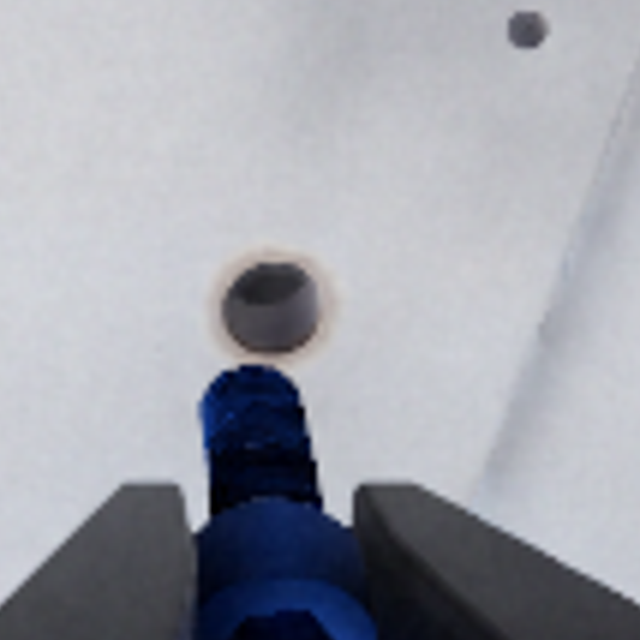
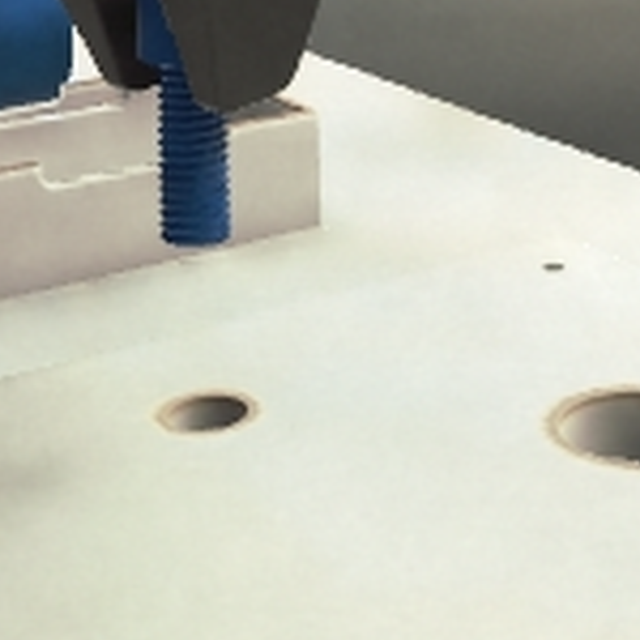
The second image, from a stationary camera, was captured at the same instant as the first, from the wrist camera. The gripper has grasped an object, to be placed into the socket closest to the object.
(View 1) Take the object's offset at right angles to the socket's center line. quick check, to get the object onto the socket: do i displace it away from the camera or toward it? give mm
away from the camera, 4.0 mm
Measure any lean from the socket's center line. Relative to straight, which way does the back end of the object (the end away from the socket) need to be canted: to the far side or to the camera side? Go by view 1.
Camera side
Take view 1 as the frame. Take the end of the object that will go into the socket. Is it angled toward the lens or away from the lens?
Toward the lens
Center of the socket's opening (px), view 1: (272, 309)
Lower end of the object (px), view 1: (250, 404)
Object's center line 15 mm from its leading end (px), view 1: (264, 524)
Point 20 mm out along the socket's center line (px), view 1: (292, 424)
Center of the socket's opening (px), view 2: (207, 412)
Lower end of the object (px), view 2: (196, 238)
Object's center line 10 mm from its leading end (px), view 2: (195, 149)
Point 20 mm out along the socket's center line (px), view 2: (200, 246)
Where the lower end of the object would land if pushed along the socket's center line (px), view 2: (204, 431)
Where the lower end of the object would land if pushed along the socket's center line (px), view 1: (233, 275)
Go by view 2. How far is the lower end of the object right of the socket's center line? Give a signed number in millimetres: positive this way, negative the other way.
-0.4
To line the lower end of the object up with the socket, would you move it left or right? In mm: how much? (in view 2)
0.4 mm right
